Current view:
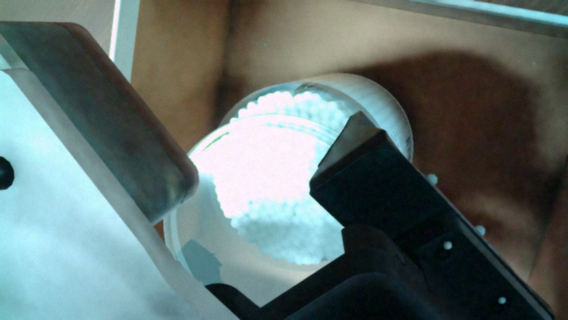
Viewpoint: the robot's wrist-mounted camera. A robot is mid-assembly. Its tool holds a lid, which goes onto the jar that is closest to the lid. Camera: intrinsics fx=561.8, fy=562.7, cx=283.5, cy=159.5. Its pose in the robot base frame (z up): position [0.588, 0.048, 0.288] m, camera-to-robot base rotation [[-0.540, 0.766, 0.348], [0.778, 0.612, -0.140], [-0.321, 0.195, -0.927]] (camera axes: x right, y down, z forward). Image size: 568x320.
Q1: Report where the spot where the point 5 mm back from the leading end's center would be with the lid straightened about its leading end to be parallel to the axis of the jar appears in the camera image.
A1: (273, 237)
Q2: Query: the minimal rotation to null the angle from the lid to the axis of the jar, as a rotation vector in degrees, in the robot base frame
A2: [3, 0, 0]
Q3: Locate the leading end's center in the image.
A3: (278, 232)
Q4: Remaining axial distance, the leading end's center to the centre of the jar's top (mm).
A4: 34 mm
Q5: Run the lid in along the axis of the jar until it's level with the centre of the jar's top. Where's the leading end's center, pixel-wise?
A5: (306, 205)
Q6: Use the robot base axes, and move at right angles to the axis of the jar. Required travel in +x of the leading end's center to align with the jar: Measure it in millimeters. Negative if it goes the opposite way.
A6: -5
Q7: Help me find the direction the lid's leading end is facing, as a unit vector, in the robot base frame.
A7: [0.01, -0.05, -1.00]
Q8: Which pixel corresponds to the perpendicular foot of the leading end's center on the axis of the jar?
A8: (263, 203)
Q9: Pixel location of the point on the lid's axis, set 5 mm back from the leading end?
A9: (274, 237)
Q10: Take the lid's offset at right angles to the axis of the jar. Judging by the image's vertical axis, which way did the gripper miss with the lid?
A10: Down
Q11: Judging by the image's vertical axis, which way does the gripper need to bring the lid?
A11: Up
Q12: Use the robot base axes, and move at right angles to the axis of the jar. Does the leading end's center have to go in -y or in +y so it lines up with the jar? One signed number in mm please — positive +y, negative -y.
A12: -10
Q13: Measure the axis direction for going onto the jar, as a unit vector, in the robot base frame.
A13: [0.00, 0.00, -1.00]
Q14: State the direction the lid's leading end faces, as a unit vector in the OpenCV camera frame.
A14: [0.27, -0.22, 0.94]
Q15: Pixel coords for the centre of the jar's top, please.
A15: (294, 180)
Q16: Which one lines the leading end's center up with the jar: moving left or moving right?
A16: Left
